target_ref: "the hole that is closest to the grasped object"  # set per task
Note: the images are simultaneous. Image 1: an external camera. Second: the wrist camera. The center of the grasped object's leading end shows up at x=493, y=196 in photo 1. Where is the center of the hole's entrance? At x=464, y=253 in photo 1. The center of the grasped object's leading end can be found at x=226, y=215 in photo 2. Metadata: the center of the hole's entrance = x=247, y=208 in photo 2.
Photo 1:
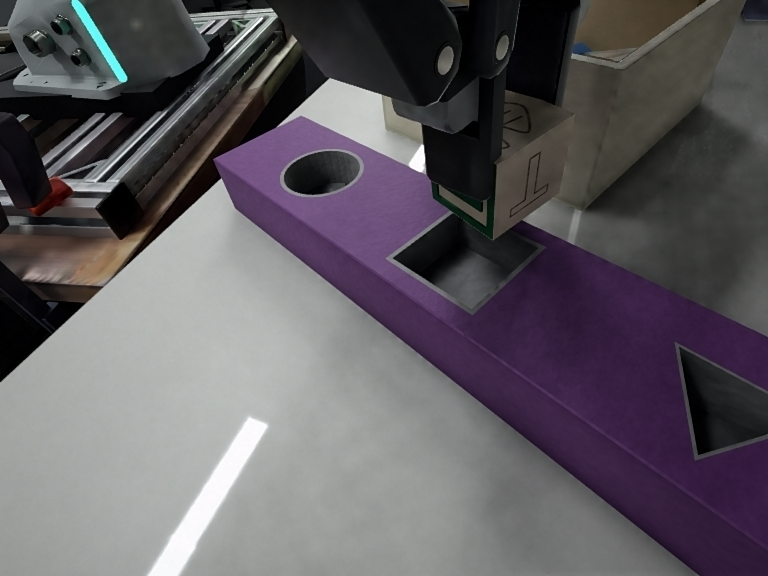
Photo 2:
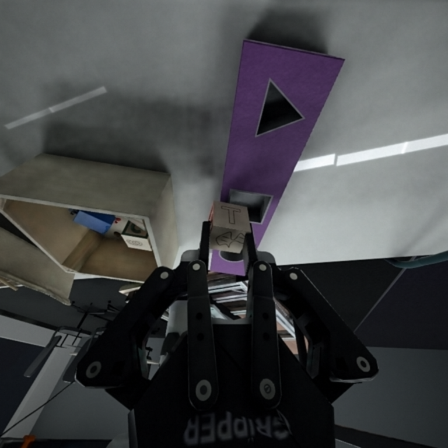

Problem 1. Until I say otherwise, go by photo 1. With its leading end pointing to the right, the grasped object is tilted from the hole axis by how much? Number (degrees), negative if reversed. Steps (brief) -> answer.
Leading end at x=493, y=196
10 mm back along its center line: x=495, y=172
If it were straight, that would be at x=496, y=170
The difference has a component of 1.2 px to the left
At about 3.18 px/mm, that's 1.2 / 3.18 = 0.4 mm
Its tail end leans asin(0.4 / 10) = 2° that way, so its leading end points to the right
=> 2
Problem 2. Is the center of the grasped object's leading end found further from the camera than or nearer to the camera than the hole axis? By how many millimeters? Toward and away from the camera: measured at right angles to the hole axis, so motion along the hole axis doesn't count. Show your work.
Photo 1: leading end at x=493, y=196, hole at x=464, y=253
Photo 2: leading end at x=226, y=215, hole at x=247, y=208
Let g be the gap along the axis, d the offset away from photo 1's camera, and s the offset to the right in photo 1
s ≈ 8.2 mm
In photo 1 it looks 19.6 mm out along the axis: 0.72 g + 0.69 d - 0.03 s = 19.6
In photo 2 it looks -19.1 mm across the axis (right is positive): -0.92 d - 0.38 s = -19.1
Solving: g = 10.9 mm, d = 17.4 mm
=> 17.4 mm further
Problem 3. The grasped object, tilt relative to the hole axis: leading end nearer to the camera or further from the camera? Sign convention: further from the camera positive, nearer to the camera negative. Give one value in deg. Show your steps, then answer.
Leading end at x=493, y=196
10 mm back along its center line: x=495, y=172
If it were straight, that would be at x=496, y=170
The difference has a component of 1.6 px nearer to the camera
At about 1.76 px/mm, that's 1.6 / 1.76 = 0.9 mm
Its tail end leans asin(0.9 / 10) = 5° that way, so its leading end points further from the camera
=> 5
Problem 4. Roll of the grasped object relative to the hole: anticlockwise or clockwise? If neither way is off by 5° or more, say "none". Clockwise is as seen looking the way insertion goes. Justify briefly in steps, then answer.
Across its leading end, its midline runs from x=464, y=177 to x=526, y=217
Matched to the hole, that would run from x=460, y=180 to x=530, y=213
So it's rolled about 8° clockwise
=> clockwise
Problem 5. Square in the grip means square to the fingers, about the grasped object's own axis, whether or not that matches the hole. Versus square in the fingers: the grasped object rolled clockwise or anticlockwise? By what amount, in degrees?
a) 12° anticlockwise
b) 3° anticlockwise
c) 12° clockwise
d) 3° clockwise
c
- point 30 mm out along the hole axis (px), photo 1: x=468, y=177
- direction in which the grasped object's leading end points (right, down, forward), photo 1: [0.16, 0.60, 0.79]
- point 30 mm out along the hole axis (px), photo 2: x=247, y=232
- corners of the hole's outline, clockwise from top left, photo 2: x=231, y=190, x=271, y=196, x=260, y=223, x=226, y=217
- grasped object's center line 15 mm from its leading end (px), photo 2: x=226, y=227
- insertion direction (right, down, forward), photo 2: [0.09, -0.73, 0.68]
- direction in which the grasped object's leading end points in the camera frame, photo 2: [-0.01, -0.72, 0.69]
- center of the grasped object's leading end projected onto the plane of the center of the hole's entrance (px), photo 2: x=227, y=207
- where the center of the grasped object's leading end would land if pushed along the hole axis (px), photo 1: x=491, y=221
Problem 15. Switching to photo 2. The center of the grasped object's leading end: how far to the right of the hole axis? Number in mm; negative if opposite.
-19.1
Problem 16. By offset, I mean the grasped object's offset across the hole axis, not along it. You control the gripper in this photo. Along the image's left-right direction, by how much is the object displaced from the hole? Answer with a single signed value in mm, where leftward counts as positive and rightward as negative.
+19.1 mm
